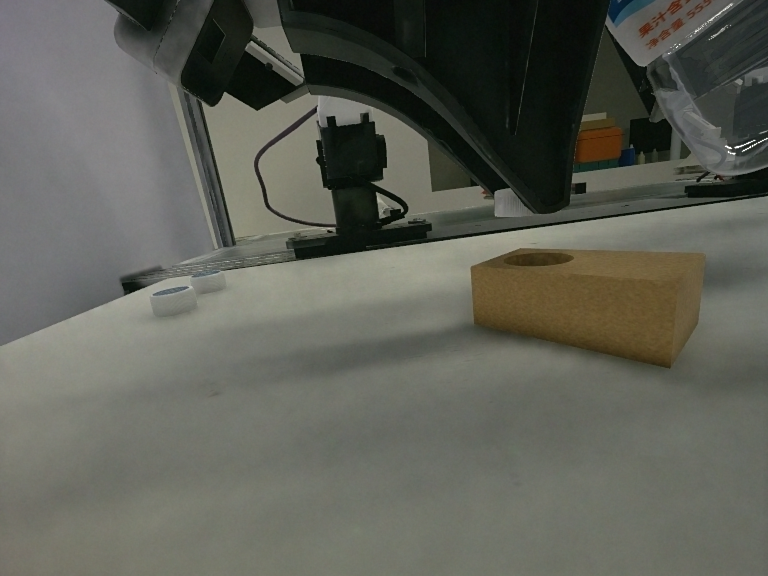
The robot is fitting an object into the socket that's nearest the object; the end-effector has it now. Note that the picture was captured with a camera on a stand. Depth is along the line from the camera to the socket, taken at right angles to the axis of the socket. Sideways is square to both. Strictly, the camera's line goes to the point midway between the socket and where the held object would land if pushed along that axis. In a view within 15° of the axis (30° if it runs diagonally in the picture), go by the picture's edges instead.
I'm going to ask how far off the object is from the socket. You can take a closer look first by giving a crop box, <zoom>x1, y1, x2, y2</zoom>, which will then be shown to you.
<zoom>450, 150, 600, 300</zoom>
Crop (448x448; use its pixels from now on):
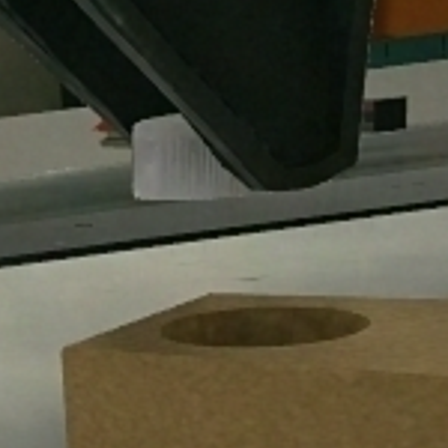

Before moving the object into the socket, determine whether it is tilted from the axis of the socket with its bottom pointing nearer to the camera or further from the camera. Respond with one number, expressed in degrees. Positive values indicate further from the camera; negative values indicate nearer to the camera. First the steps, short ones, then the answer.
If it were straight, the object would be seen about 85° from end-on
It's seen about 84° from end-on
Its upper end leans 85 - 84 = 1° nearer to the camera, so its bottom points further from the camera
Final answer: 1

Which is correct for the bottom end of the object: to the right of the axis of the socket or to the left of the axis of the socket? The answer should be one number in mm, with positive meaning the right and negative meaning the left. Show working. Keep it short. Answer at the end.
Bottom at (229, 187), socket at (260, 325)
Gap along the axis ≈ 20.1 mm
Pushed straight in, it lands at (232, 314)
Its miss has a component of 27.9 px to the left
Scale that way ≈ 7.06 px/mm
Offset = 27.9 / 7.06 = 4.0 mm
Final answer: -4.0

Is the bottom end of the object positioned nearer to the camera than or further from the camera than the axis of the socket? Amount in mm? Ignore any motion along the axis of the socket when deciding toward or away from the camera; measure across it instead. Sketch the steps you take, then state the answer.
Bottom at (229, 187), socket at (260, 325)
Gap along the axis ≈ 20.1 mm
Pushed straight in, it lands at (232, 314)
Its miss has a component of 12.1 px further from the camera
Scale that way ≈ 1.31 px/mm
Offset = 12.1 / 1.31 = 9.2 mm
Final answer: 9.2 mm further
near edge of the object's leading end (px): (228, 197)
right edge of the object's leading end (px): (332, 177)
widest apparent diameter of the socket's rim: 212 px
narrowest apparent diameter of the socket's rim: 40 px
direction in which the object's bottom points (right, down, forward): [0.13, 0.95, 0.27]
